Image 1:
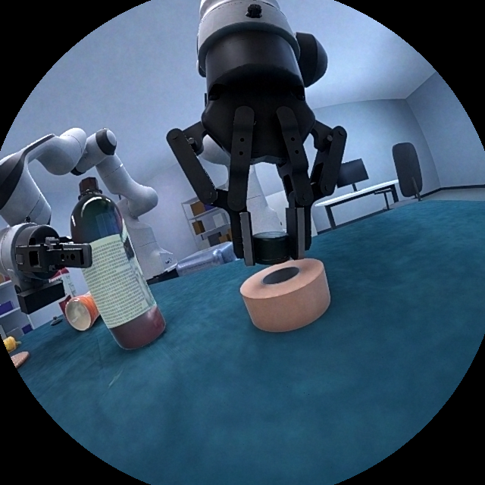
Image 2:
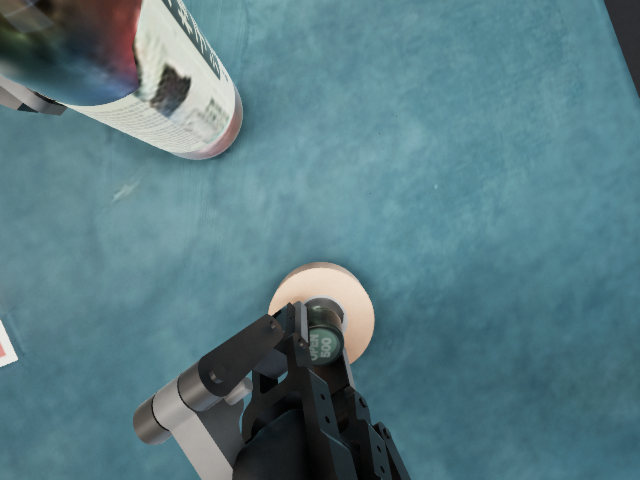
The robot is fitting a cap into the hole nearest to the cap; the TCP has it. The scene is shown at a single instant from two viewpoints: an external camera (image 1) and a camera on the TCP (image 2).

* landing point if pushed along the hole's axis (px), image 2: (316, 318)
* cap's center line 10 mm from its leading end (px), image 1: (270, 245)
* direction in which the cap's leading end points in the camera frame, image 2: [-0.06, -0.33, 0.94]
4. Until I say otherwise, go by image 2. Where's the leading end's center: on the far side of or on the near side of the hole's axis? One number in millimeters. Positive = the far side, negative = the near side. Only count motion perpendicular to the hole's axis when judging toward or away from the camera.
-1.9
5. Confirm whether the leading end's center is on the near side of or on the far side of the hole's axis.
near side
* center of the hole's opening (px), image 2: (321, 321)
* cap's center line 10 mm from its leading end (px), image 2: (317, 336)
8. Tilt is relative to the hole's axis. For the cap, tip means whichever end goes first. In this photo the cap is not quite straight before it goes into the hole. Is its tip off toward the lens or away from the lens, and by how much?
Toward the lens, 16°
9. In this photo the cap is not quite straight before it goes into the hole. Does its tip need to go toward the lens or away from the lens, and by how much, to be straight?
Away from the lens, 16°
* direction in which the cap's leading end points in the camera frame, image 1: [0.10, 0.97, 0.23]
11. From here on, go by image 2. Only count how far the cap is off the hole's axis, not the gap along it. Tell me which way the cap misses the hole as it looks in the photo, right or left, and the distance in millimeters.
Left, 2.8 millimeters
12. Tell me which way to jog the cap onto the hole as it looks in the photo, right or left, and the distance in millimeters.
Right, 2.8 millimeters
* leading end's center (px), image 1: (271, 258)
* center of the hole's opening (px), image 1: (280, 275)
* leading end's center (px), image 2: (316, 326)
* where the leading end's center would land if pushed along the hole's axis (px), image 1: (277, 276)
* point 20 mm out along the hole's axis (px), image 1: (273, 252)
